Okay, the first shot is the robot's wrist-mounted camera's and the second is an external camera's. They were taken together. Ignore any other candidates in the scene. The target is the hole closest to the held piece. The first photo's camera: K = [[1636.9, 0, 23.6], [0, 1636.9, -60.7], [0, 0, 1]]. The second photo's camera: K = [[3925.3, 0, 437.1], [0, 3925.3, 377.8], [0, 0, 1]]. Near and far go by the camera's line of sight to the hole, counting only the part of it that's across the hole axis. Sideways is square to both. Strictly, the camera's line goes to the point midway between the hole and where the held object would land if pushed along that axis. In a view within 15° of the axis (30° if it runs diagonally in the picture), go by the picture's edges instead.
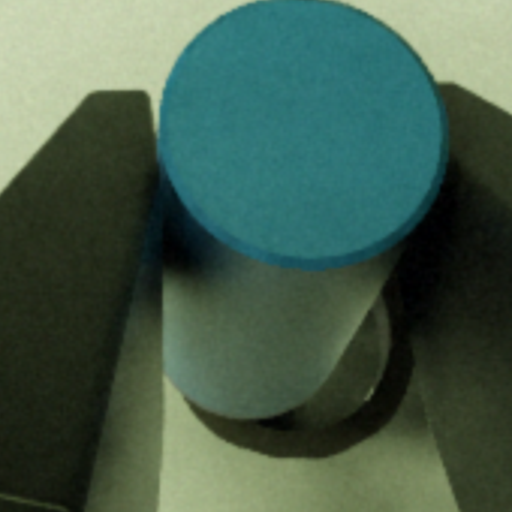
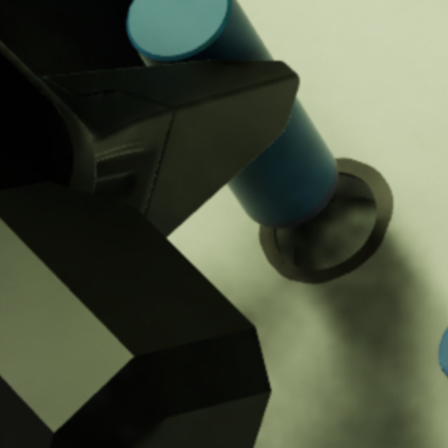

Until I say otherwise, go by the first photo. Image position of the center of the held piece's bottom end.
(243, 320)
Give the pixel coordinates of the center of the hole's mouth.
(290, 328)
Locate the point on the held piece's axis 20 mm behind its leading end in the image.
(262, 258)
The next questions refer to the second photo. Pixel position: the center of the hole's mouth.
(325, 220)
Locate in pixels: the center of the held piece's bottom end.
(289, 184)
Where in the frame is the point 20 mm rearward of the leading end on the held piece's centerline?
(246, 116)
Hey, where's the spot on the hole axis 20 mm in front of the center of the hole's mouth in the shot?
(274, 157)
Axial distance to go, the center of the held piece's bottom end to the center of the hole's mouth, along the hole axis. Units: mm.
7 mm
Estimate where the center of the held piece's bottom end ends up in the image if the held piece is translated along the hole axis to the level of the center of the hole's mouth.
(307, 206)
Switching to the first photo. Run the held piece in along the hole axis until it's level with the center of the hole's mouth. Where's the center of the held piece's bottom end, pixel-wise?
(240, 333)
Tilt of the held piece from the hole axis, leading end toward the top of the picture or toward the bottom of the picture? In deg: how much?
3° down
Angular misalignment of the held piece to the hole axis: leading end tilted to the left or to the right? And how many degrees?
2° left
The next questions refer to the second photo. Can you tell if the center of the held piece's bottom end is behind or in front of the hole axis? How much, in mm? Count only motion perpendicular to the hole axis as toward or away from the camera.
4 mm behind
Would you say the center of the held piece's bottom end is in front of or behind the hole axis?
behind
